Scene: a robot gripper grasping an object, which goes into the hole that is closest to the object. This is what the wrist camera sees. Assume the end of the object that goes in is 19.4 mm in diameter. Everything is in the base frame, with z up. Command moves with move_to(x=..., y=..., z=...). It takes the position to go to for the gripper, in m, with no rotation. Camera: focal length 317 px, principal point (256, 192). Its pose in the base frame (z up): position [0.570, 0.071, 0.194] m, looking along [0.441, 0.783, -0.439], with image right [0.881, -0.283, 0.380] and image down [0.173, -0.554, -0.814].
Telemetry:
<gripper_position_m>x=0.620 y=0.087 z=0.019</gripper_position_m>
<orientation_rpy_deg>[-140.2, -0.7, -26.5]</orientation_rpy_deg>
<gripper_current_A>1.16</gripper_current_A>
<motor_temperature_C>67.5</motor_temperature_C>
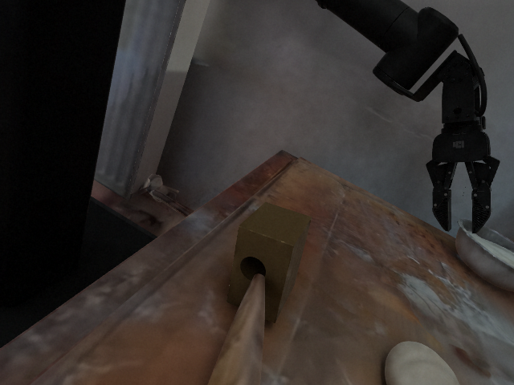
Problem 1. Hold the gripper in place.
move_to(x=0.620, y=0.087, z=0.019)
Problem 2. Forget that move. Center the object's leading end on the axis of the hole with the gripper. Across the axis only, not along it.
move_to(x=0.615, y=0.092, z=0.021)
